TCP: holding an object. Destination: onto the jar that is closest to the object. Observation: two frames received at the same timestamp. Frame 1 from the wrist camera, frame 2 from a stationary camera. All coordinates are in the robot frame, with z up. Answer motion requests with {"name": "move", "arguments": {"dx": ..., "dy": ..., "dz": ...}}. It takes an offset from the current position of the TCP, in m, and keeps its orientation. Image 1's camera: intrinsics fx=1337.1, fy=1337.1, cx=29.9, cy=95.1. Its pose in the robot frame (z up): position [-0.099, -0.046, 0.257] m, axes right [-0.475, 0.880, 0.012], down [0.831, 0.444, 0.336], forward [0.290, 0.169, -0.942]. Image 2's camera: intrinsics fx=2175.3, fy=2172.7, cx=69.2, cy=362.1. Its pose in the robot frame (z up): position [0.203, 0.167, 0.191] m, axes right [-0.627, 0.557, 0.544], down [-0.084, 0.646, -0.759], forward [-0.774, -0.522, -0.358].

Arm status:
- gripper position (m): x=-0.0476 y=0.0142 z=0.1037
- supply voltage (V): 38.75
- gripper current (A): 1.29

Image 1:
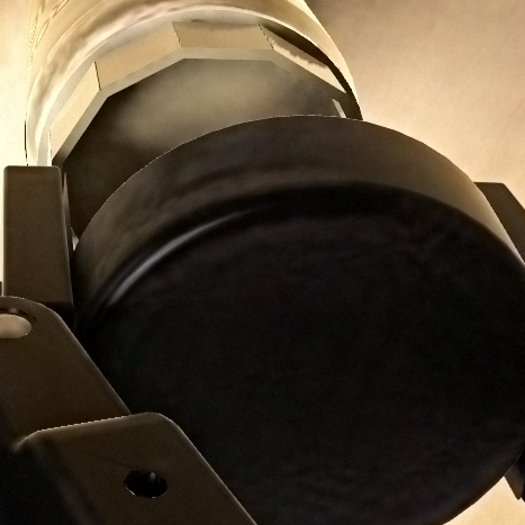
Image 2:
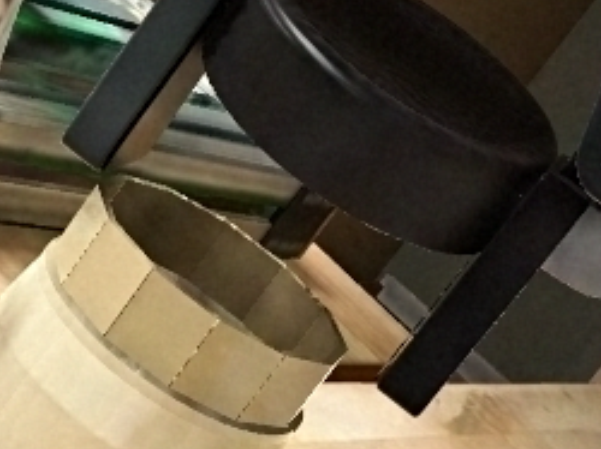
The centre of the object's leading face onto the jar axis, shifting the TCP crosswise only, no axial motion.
{"name": "move", "arguments": {"dx": 0.0014, "dy": -0.0037, "dz": 0.0000}}
